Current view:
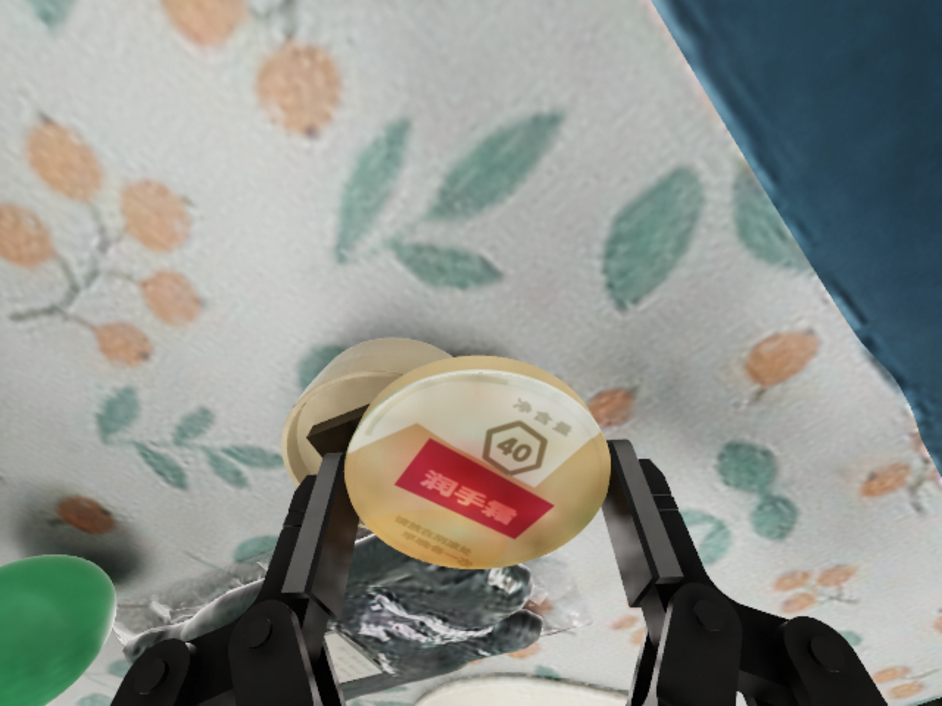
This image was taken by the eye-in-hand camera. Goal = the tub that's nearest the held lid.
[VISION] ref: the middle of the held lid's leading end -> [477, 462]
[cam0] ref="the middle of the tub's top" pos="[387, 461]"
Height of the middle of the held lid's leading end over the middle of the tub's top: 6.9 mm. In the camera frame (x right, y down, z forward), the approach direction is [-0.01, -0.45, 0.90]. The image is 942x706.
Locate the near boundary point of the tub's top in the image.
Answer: [392, 370]

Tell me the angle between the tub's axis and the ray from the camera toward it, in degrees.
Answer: 43.6°

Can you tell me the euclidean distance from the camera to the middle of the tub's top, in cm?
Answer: 13.2 cm

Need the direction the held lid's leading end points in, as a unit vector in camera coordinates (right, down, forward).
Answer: [0.00, -0.46, 0.89]

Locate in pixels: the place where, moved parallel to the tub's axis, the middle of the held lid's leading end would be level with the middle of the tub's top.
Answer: [476, 447]

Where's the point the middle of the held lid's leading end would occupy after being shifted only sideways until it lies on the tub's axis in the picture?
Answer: [383, 476]

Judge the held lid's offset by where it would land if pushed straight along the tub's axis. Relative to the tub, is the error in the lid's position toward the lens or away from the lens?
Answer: Toward the lens

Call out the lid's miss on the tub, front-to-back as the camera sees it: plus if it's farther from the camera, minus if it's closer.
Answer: -10 mm

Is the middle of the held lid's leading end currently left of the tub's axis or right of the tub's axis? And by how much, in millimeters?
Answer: Right, 28 mm

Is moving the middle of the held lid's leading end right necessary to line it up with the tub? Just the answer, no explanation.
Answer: No

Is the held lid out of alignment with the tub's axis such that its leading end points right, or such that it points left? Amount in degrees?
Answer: Right, 0.1°
